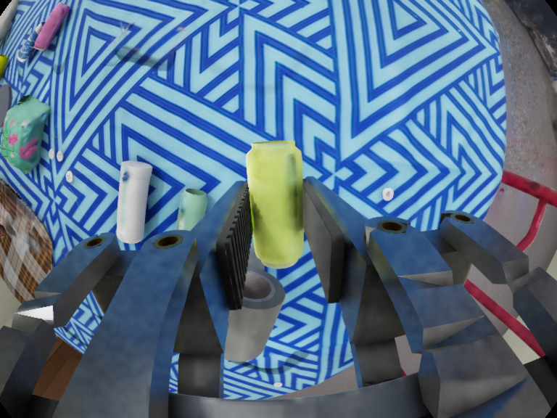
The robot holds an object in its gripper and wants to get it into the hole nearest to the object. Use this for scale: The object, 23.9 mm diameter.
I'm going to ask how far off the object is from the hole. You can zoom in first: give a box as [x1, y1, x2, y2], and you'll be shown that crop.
[120, 80, 370, 330]
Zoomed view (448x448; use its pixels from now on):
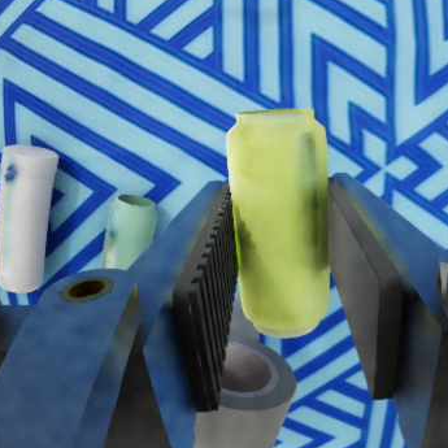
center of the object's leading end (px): (286, 319)
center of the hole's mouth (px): (232, 366)
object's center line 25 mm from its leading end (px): (281, 235)
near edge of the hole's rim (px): (223, 388)
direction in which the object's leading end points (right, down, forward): [0.05, 0.94, 0.33]
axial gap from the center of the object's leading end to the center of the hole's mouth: 22 mm
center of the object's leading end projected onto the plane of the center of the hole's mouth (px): (265, 380)

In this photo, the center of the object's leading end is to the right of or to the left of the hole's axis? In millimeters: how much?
11 mm right

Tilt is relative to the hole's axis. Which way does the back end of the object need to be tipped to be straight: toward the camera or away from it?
The back end needs to be tipped away from the camera.

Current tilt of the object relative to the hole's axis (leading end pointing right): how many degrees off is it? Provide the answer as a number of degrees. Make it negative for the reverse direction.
19

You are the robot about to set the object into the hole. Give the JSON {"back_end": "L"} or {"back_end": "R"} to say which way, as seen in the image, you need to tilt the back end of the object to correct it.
{"back_end": "R"}

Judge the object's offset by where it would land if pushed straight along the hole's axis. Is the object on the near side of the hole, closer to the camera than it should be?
Yes

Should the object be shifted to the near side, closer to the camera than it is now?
No
